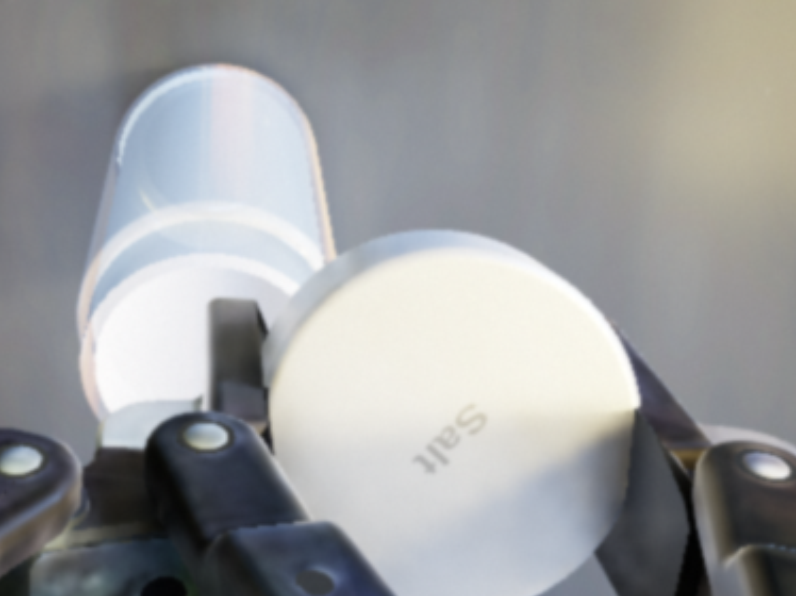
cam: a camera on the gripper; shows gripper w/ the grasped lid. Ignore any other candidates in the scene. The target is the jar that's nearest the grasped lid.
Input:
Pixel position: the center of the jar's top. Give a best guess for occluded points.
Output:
[210, 330]
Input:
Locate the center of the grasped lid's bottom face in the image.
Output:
[427, 403]
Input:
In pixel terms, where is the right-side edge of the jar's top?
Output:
[341, 317]
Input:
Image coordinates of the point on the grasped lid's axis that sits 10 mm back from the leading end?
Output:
[445, 430]
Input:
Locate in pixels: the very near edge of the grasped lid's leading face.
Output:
[407, 230]
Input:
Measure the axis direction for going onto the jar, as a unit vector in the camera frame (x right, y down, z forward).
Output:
[0.04, -0.40, 0.91]
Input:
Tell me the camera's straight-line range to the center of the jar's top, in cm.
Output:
19.2 cm
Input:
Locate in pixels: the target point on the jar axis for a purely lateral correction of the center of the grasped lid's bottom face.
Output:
[205, 480]
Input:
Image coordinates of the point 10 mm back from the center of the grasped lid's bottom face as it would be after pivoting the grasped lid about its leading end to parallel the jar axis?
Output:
[440, 451]
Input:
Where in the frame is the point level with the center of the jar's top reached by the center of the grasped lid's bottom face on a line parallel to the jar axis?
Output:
[389, 262]
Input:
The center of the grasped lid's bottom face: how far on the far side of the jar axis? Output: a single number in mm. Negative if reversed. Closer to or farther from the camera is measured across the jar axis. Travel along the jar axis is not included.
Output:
-9
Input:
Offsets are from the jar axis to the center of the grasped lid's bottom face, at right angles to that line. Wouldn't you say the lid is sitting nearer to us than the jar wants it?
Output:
Yes
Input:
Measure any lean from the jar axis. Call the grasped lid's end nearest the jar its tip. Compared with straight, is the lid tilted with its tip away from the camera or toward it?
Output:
It's tilted with its tip away from the camera.
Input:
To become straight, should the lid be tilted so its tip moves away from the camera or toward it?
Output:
It should be tilted so its tip moves toward the camera.
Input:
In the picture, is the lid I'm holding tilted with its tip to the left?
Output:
Yes
